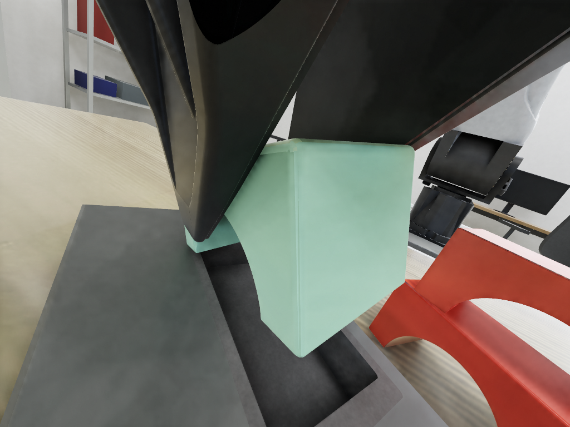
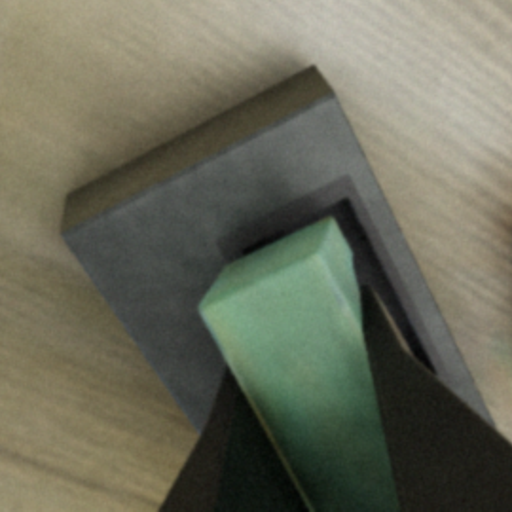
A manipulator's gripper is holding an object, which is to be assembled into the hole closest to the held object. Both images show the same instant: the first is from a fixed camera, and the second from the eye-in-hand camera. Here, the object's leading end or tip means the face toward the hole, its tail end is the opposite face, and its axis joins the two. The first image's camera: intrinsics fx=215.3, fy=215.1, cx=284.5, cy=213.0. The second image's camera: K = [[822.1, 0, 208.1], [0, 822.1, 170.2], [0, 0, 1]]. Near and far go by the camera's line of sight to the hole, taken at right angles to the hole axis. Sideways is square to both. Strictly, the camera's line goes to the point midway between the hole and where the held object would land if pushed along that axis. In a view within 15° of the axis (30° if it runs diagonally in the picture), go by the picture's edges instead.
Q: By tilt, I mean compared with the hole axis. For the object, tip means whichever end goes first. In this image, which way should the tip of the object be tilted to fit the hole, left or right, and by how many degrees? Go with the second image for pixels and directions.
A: Left, 13.9 degrees
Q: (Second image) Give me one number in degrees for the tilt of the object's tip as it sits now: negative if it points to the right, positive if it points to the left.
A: -13.9°
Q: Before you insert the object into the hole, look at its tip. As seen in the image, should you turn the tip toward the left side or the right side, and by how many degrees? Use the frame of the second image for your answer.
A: The left side, 13.9 degrees
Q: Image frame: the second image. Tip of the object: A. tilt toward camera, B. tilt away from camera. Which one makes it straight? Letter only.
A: A
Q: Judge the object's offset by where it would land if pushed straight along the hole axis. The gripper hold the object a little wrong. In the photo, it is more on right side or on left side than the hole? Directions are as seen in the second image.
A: Left side
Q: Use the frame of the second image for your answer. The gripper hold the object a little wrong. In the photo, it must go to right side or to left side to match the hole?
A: Right side
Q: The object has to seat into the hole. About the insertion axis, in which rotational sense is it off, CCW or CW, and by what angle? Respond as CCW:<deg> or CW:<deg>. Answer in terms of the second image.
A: CCW:3.2
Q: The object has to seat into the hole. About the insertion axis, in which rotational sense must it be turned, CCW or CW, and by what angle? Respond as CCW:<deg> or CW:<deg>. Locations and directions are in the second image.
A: CW:3.2
